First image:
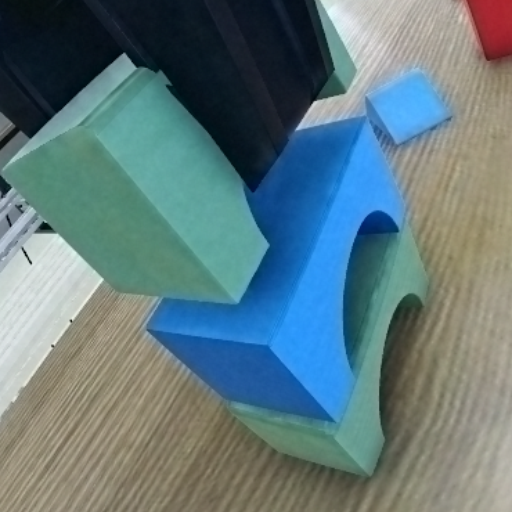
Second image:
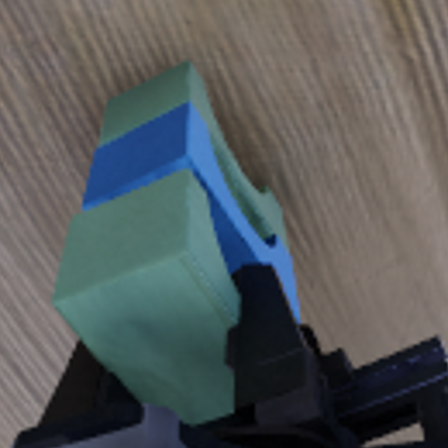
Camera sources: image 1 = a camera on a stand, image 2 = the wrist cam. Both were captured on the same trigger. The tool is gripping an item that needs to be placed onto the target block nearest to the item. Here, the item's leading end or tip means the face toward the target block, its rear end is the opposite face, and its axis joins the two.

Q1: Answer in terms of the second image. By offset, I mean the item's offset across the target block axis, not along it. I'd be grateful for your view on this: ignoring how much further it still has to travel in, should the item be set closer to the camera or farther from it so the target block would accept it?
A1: farther
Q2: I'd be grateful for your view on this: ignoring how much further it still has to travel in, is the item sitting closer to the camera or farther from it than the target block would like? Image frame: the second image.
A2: closer
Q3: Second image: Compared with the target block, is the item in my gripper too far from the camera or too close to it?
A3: It's too close to the camera.
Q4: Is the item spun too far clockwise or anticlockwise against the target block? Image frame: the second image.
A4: clockwise
